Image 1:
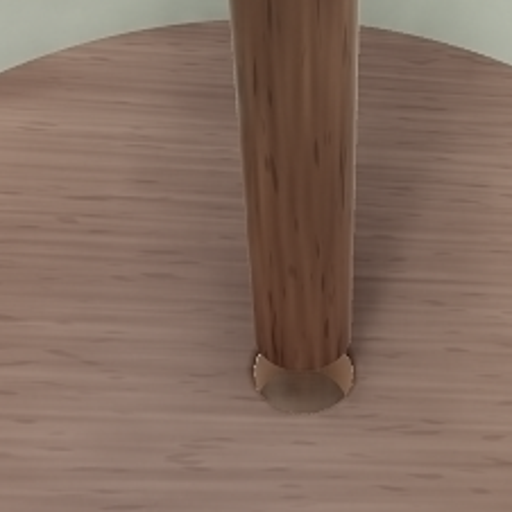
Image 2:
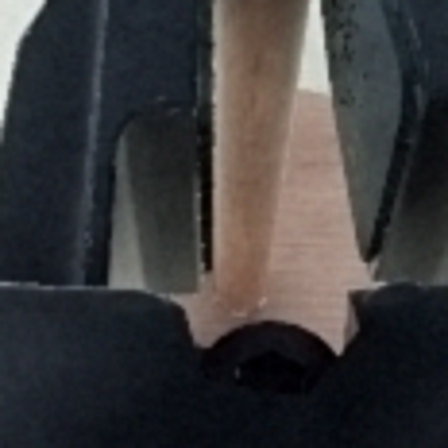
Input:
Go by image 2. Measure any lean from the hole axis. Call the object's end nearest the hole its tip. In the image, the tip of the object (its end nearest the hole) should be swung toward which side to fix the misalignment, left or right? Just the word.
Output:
right
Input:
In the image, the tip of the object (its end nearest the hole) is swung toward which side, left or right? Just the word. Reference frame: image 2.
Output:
left
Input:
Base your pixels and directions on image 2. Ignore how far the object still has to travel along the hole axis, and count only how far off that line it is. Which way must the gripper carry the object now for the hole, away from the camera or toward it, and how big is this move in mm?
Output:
Away from the camera, 1.8 mm.
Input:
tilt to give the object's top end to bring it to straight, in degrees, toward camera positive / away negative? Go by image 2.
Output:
-10.5°
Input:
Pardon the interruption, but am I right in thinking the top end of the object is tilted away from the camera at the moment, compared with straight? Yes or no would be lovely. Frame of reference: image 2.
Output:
No
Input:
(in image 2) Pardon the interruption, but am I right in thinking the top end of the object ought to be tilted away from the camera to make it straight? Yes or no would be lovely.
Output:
Yes
